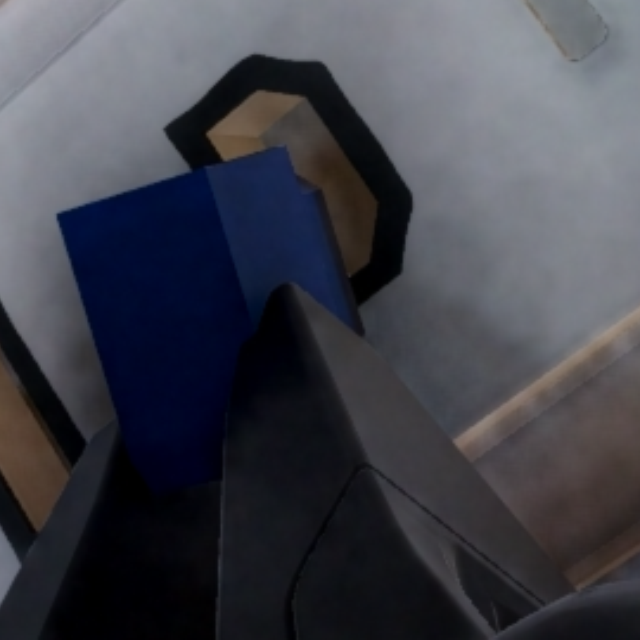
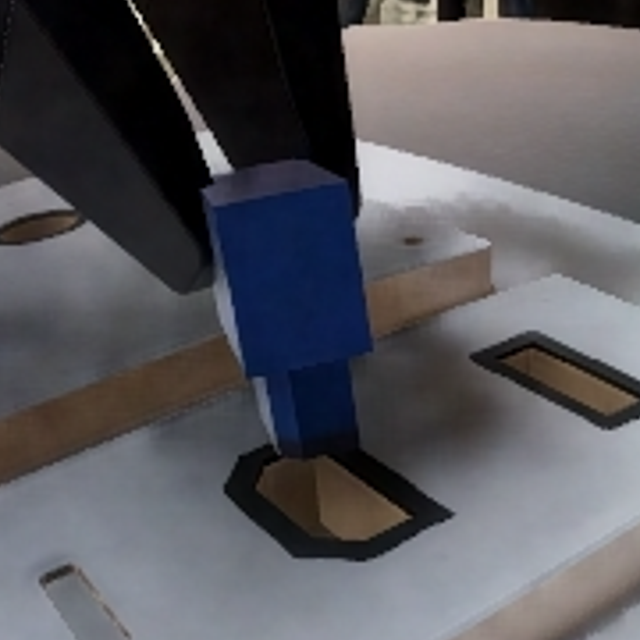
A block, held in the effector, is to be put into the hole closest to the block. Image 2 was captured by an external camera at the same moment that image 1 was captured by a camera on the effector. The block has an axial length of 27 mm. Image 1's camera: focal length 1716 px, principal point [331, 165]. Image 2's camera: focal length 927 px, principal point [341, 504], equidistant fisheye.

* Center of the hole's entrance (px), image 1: [298, 184]
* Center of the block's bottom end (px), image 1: [300, 273]
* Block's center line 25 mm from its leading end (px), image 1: [181, 330]
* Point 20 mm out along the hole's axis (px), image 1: [189, 183]
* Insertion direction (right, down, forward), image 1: [0.39, 0.01, 0.92]
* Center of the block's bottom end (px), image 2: [305, 425]
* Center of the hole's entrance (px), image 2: [322, 491]
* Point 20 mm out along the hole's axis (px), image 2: [305, 312]
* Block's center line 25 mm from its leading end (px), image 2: [265, 195]
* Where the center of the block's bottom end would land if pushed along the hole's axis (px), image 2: [308, 453]
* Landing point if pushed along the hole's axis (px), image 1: [317, 271]
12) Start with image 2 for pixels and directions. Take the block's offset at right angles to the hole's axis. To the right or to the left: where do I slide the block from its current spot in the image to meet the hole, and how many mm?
To the right, 1.1 mm
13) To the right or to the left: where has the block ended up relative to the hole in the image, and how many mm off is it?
To the left, 1.1 mm
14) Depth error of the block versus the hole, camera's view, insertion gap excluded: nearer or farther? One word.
farther
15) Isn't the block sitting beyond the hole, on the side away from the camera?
Yes
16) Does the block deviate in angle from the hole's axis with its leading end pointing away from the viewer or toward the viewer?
Toward
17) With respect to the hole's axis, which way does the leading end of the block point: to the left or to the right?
Right
